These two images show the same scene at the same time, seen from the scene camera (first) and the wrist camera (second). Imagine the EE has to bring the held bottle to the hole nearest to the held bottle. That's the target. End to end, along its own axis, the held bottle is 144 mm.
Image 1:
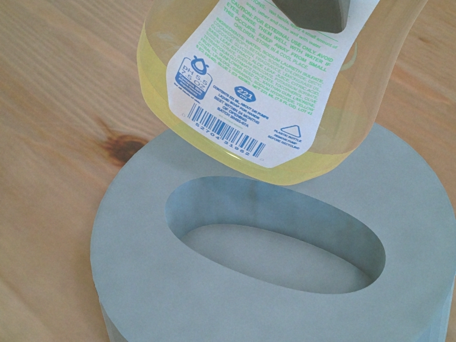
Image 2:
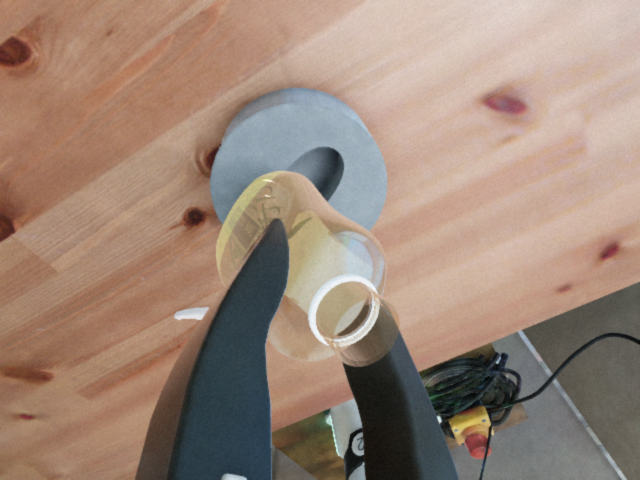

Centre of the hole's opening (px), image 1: (272, 232)
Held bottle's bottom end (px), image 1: (231, 116)
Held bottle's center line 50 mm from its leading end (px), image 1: (279, 36)
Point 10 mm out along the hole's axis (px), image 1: (271, 213)
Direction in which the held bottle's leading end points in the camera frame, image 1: [-0.27, 0.43, 0.86]
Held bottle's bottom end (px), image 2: (255, 223)
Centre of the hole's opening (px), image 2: (300, 194)
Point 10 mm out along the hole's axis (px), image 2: (301, 200)
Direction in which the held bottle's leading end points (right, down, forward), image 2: [-0.37, -0.26, 0.89]
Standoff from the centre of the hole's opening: 27 mm
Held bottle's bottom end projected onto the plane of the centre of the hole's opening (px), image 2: (258, 202)
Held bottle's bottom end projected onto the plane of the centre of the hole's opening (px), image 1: (236, 169)
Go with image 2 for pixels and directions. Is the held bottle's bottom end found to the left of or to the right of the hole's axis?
Left
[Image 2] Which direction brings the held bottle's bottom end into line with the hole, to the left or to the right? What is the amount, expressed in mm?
Right, 29 mm
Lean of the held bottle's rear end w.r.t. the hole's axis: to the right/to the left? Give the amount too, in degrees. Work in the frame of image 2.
Right, 15.9 deg
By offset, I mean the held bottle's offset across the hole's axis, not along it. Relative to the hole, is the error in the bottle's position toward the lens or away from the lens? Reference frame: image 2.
Away from the lens
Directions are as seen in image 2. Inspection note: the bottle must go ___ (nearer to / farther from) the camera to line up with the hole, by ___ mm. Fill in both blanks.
Nearer to, 7 mm
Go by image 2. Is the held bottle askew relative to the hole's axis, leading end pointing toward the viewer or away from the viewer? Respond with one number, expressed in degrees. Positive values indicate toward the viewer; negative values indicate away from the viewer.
-18.0
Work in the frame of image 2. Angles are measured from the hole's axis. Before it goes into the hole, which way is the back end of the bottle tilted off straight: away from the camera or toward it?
The back end is tilted 18.0° toward the camera.
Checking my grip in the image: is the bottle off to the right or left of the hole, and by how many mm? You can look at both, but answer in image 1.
Left, 10 mm
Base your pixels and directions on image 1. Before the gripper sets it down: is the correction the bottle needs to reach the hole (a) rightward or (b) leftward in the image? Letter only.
a
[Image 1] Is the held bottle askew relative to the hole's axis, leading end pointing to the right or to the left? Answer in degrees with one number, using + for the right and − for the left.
-18.9
